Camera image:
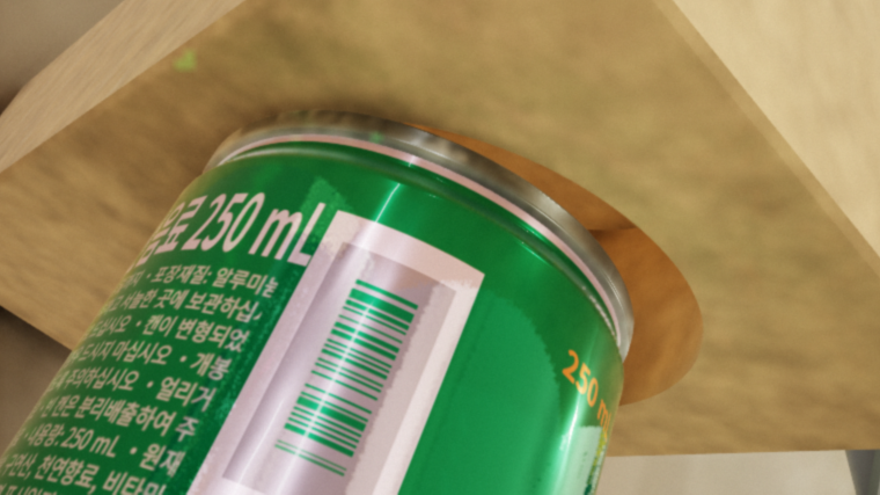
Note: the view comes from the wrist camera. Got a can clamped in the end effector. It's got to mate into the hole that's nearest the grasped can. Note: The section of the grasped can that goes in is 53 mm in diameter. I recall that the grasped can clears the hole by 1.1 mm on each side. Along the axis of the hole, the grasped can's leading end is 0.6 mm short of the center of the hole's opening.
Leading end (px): (414, 267)
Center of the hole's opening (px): (458, 286)
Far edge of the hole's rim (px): (418, 371)
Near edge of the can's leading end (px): (462, 138)
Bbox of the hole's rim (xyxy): [237, 120, 703, 407]
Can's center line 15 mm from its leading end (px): (362, 380)
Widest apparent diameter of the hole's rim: 492 px
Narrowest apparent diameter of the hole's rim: 238 px
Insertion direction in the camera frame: [0.34, -0.79, 0.50]
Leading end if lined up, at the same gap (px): (457, 290)
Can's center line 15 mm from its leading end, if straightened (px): (363, 382)
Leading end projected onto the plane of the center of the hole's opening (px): (416, 263)
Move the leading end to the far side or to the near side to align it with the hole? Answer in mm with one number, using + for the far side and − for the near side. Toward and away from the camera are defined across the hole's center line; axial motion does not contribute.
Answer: 1.0
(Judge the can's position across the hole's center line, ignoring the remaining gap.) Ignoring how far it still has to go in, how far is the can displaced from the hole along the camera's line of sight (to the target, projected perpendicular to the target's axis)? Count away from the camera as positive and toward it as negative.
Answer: -1.0 mm
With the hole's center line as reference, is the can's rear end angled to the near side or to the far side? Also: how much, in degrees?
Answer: Near side, 1°
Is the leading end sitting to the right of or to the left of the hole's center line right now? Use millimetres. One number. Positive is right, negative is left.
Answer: -5.5
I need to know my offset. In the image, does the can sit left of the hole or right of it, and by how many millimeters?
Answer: Left of it, 5.5 mm
